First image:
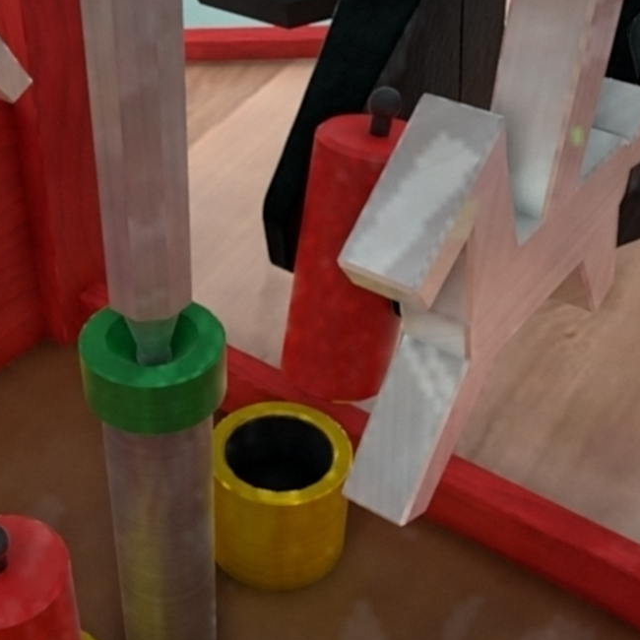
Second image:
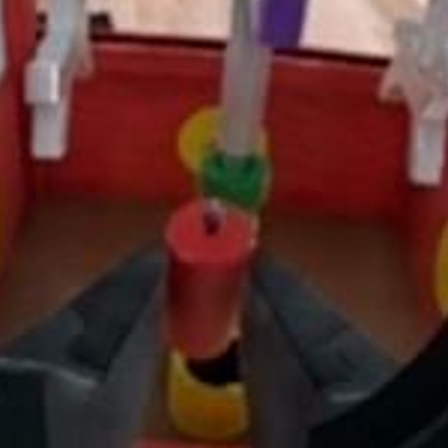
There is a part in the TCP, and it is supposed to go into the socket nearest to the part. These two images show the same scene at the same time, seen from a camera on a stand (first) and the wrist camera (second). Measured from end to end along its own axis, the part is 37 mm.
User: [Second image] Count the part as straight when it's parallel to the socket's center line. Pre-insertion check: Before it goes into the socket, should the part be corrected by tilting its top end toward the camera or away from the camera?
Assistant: Its top end should be tilted 10° away from the camera.
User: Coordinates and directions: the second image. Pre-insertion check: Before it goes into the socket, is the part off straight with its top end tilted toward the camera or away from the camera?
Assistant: Its top end is tilted 10° toward the camera.
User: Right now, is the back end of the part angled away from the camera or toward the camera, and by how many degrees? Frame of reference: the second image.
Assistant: Toward the camera, 10 degrees
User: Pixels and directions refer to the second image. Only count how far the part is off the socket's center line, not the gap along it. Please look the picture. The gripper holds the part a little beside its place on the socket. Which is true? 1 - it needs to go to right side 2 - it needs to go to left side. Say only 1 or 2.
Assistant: 1
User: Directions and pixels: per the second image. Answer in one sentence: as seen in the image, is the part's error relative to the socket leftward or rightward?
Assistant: Its error is leftward.
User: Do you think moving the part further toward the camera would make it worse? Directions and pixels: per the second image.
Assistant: Yes
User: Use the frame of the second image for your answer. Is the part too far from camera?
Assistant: No
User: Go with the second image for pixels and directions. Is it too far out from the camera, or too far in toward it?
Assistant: Too far in toward the camera, 4.1 mm.
